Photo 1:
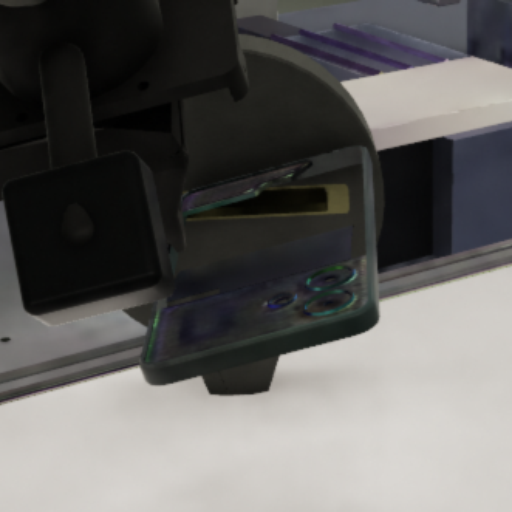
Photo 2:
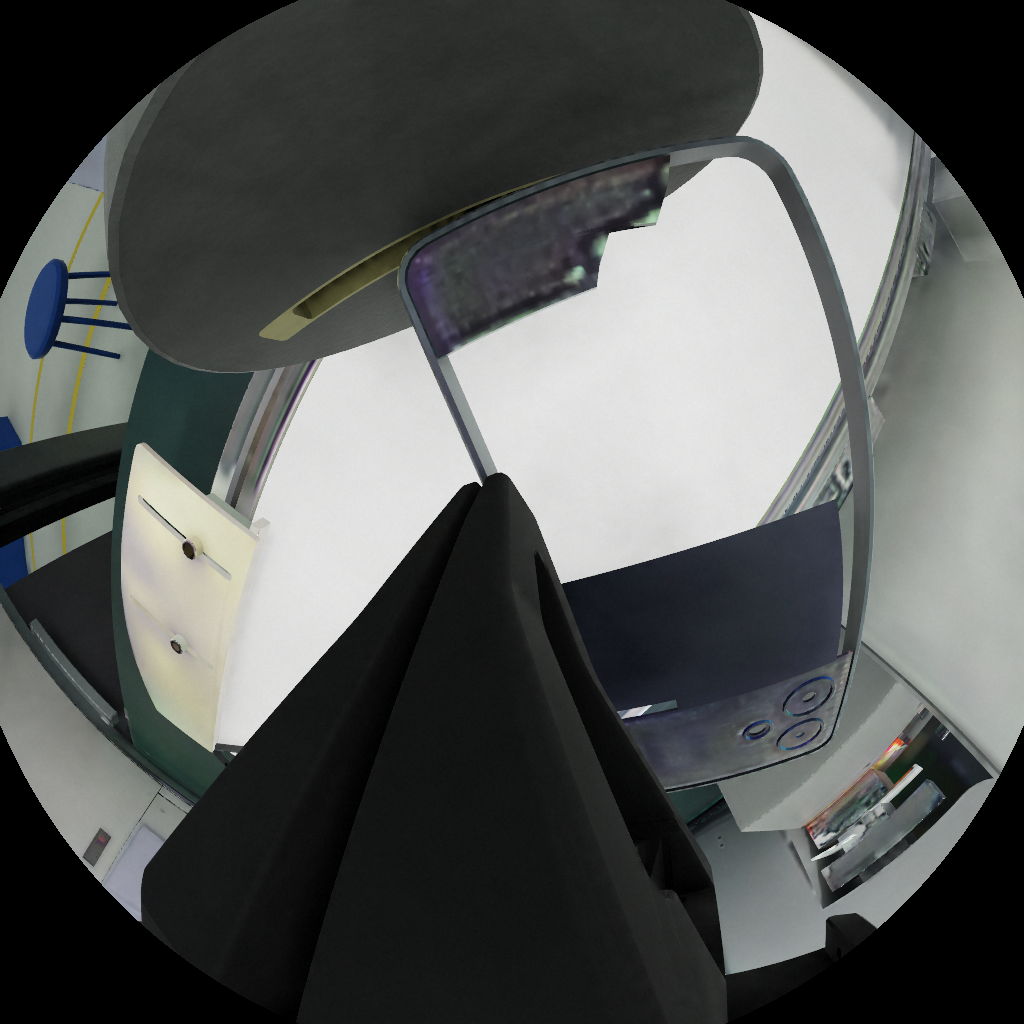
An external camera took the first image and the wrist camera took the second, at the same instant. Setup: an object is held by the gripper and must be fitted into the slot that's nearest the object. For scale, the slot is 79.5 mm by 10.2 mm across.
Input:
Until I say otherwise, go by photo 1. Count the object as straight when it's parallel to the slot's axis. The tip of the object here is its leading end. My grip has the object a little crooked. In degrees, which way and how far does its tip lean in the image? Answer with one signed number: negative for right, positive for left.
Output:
-3°
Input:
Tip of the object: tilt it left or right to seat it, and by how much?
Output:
Left by 3°
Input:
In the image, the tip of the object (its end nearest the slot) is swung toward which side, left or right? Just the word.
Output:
right
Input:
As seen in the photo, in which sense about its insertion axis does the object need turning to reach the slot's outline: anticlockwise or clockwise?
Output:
clockwise
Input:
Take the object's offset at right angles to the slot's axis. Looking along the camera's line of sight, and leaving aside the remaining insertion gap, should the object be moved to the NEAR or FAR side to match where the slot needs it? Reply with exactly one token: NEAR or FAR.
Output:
FAR
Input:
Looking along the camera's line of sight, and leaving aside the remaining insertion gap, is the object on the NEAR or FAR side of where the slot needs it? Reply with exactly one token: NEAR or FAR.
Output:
NEAR
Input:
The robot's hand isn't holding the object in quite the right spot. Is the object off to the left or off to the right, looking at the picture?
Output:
It's off to the right.
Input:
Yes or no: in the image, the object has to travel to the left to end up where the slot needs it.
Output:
Yes
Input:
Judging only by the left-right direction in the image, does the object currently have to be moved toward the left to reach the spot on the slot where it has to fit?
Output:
Yes
